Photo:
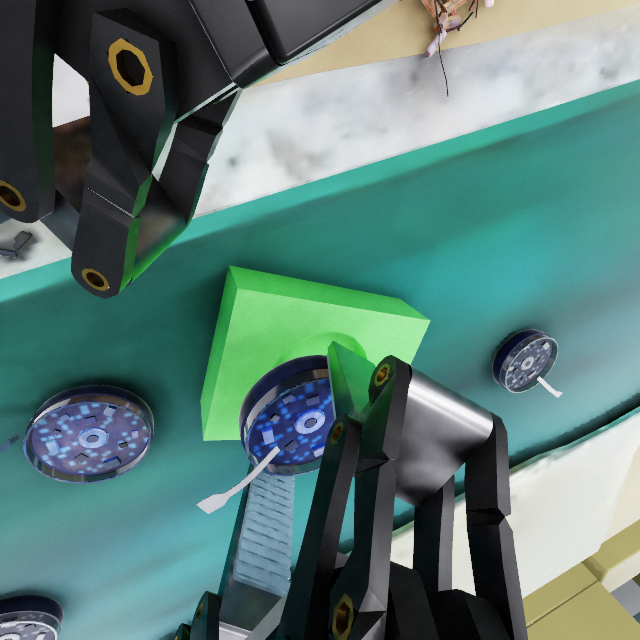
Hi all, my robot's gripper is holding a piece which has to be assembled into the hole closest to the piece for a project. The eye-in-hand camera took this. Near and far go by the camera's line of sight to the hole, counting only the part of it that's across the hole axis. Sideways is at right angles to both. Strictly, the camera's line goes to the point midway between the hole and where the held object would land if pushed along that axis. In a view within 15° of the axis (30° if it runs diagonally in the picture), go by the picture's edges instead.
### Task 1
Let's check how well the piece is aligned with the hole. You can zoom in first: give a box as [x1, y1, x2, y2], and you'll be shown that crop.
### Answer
[80, 240, 440, 600]
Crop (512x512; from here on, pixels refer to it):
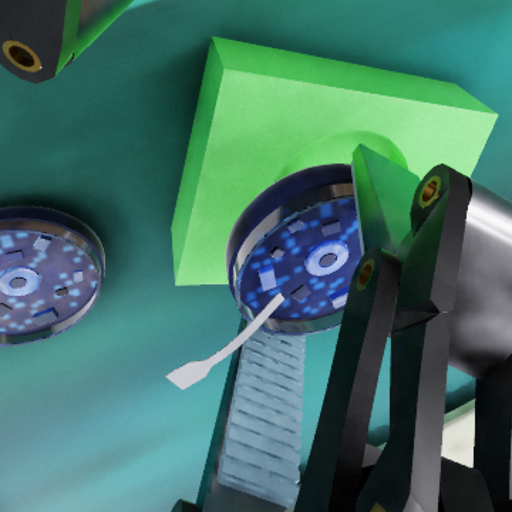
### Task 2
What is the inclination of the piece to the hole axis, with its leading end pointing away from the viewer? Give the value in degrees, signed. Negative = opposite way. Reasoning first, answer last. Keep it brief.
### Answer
If it were straight, the piece would be seen about 43° from end-on
It's seen about 48° from end-on
Its tail end leans 48 - 43 = 5° away from the viewer, so its leading end points toward the viewer
Answer: -5
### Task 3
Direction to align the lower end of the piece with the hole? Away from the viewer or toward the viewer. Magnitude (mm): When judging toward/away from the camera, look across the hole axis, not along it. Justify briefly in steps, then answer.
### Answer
Leading end at [313, 228], hole at [342, 196]
Gap along the axis ≈ 33.0 mm
Pushed straight in, it lands at [290, 178]
Its miss has a component of 40.2 px toward the viewer
Scale that way ≈ 1.78 px/mm
Offset = 40.2 / 1.78 = 22.6 mm
Answer: 22.6 mm away
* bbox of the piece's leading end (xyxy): [230, 161, 387, 286]
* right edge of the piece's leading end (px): [385, 189]
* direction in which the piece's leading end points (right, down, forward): [-0.35, -0.51, 0.79]
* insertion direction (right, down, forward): [-0.34, -0.44, 0.83]
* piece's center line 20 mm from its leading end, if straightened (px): [331, 266]
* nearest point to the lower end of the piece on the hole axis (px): [370, 245]
